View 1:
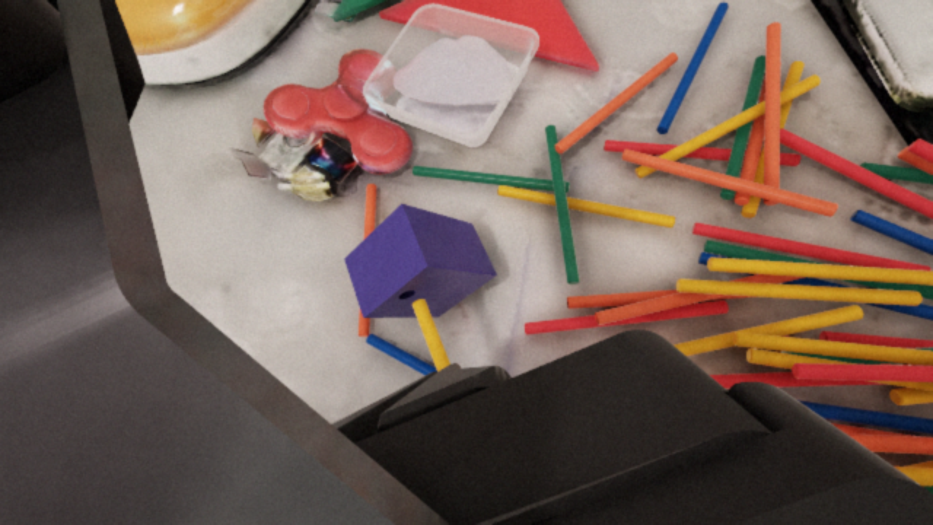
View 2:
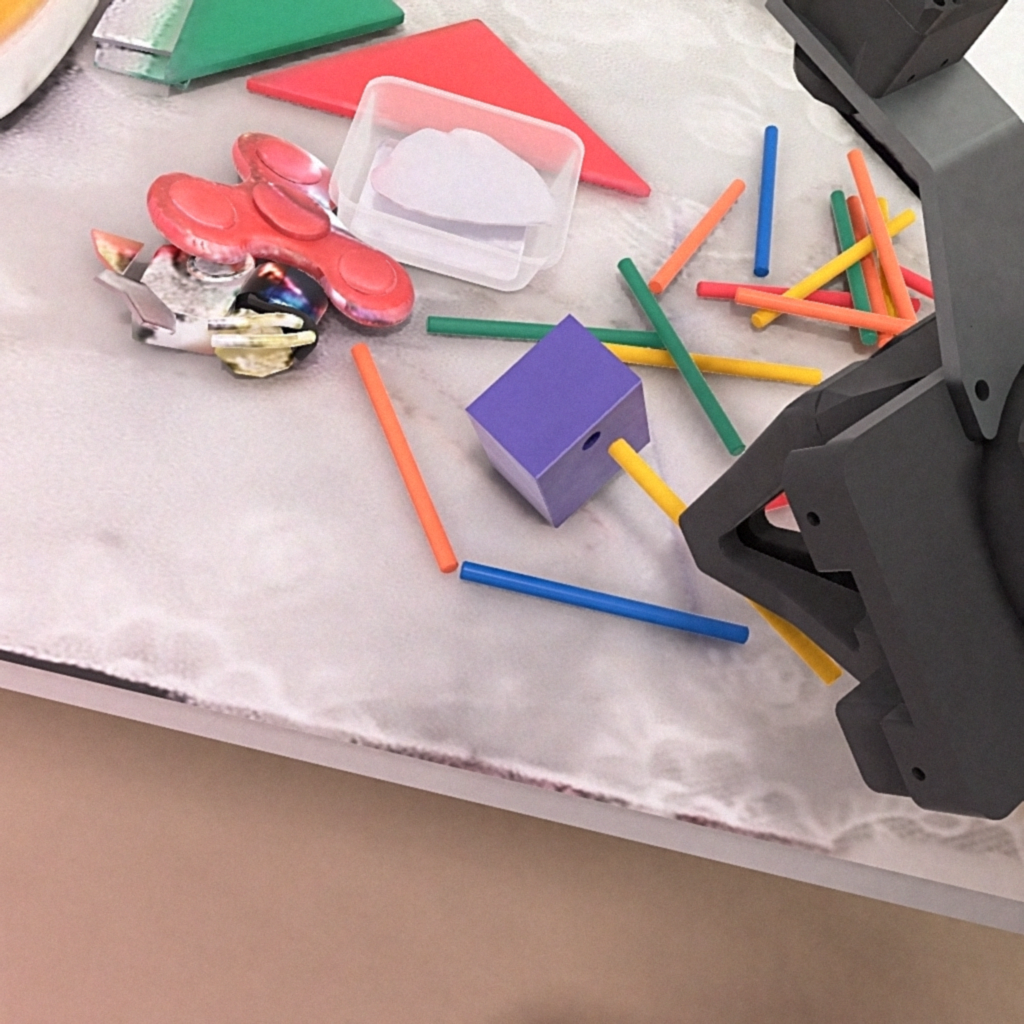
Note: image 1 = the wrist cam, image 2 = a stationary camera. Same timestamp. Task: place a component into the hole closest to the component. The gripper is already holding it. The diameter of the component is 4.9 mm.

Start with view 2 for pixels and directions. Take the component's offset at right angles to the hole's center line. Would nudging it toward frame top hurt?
Yes
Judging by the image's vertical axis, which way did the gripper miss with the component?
Up
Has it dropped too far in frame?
No
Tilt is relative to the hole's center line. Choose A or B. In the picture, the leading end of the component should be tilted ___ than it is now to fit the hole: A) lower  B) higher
A
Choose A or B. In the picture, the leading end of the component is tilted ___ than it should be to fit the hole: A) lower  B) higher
B
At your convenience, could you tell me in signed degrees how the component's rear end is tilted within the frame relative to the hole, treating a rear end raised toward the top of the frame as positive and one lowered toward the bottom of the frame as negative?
-3°
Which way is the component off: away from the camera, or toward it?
away
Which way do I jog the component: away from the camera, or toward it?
toward
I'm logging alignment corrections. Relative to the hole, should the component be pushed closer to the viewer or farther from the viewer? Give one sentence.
It should be pushed closer to the viewer.
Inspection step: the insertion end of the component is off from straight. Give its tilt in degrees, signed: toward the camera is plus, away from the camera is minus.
3°
